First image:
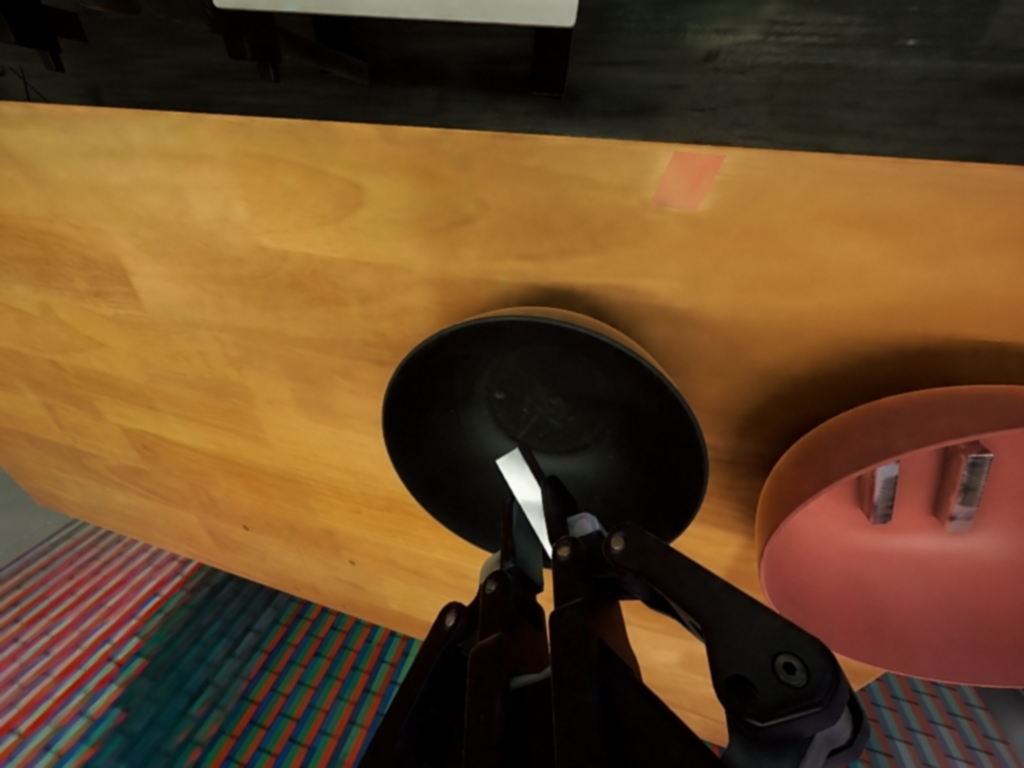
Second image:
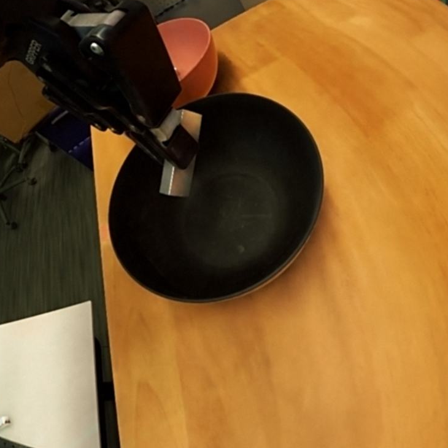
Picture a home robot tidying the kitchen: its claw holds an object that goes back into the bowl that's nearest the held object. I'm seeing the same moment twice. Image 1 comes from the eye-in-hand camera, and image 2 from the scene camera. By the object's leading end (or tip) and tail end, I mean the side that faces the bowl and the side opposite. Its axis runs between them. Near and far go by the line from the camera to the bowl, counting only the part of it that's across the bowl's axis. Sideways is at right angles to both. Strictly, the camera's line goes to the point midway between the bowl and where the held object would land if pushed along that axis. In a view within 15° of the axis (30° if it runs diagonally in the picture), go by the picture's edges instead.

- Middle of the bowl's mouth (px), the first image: (527, 470)
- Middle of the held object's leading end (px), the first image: (544, 499)
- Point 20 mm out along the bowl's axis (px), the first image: (518, 499)
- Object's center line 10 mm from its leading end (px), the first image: (541, 505)
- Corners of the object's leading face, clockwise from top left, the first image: (504, 453), (526, 441), (587, 547), (563, 558)
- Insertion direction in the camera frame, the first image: [0.26, -0.51, 0.82]
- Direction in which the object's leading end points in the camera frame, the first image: [0.24, 0.01, 0.97]
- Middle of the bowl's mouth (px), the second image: (201, 179)
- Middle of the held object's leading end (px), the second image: (190, 155)
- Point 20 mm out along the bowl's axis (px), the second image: (188, 164)
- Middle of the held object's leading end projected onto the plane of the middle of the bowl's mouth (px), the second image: (198, 166)
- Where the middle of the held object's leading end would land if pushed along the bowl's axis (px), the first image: (549, 478)

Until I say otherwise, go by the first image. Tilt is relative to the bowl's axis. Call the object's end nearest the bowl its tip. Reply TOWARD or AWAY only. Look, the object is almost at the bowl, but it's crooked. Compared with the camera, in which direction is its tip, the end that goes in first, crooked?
AWAY

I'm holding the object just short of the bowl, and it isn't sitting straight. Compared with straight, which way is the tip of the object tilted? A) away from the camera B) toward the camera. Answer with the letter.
A

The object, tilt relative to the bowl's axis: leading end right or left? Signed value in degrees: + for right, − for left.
6

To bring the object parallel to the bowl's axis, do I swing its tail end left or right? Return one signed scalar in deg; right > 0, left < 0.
6

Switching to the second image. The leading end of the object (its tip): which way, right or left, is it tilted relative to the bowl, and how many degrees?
Right, 31°
